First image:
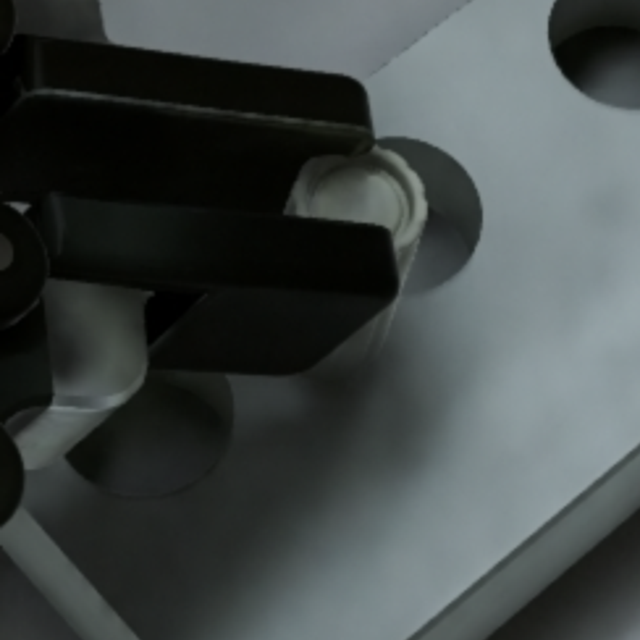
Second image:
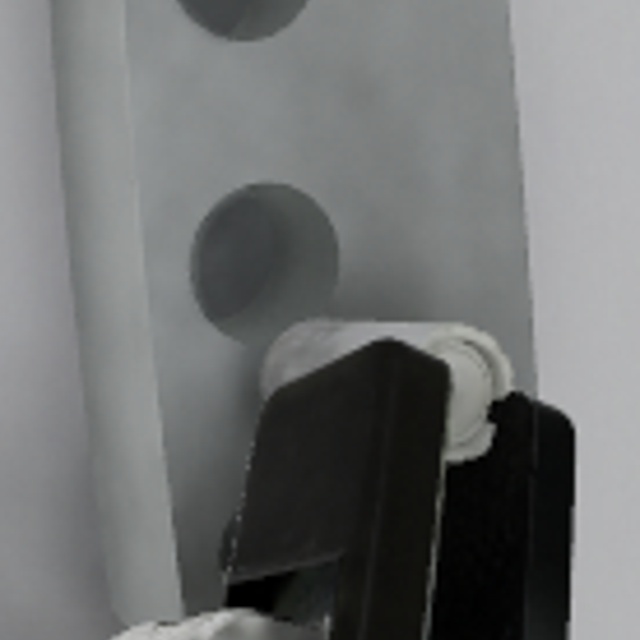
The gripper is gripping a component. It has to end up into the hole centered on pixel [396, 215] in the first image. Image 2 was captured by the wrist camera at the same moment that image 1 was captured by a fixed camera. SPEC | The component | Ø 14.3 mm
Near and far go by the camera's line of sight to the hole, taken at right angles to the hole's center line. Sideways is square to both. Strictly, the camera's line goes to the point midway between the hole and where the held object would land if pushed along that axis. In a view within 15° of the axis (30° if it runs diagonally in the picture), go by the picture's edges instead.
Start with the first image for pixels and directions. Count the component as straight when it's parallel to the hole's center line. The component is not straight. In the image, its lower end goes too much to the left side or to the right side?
left
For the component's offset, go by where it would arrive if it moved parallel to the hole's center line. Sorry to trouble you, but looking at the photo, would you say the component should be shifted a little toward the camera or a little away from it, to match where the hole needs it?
away
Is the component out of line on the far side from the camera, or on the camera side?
On the camera side, 13.1 mm.
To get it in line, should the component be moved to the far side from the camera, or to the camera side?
To the far side from the camera, 13.1 mm.
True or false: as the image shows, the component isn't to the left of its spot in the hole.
False
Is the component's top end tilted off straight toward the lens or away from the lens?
Away from the lens, 5 degrees.
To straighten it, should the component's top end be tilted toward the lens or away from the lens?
Toward the lens, 5 degrees.
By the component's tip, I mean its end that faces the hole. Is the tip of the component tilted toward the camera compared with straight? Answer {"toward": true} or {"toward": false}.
{"toward": true}
